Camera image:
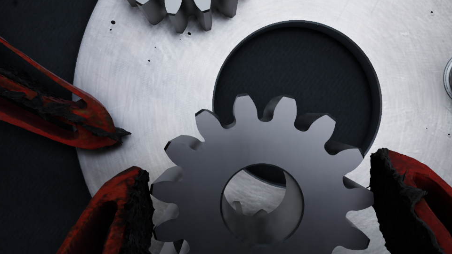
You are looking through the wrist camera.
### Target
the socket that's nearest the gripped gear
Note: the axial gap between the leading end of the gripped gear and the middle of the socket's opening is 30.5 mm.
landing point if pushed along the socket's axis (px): [246, 171]

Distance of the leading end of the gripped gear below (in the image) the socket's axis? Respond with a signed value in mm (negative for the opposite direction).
20.4
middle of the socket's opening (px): [296, 104]
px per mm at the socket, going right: 3.3

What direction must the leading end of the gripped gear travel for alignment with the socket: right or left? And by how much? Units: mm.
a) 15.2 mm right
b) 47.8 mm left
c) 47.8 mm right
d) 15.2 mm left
a

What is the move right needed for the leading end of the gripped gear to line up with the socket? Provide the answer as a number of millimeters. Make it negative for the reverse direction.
15.2

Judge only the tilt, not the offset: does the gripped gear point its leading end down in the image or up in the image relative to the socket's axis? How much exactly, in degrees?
1.4° up
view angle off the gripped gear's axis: 9.3°
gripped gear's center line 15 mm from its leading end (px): [258, 195]
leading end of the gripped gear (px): [254, 184]
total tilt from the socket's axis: 1.8°
